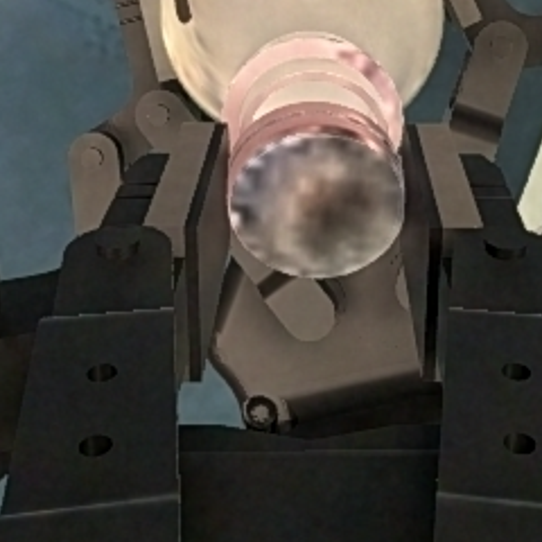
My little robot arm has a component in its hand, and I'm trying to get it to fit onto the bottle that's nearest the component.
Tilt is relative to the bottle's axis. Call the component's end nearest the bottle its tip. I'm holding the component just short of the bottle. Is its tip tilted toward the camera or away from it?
Toward the camera.
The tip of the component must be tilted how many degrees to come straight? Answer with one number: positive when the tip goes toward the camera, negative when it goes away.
-5.1°
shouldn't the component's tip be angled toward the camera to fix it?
no
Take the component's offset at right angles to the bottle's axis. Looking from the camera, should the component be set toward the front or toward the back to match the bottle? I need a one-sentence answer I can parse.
It should be set toward the front.
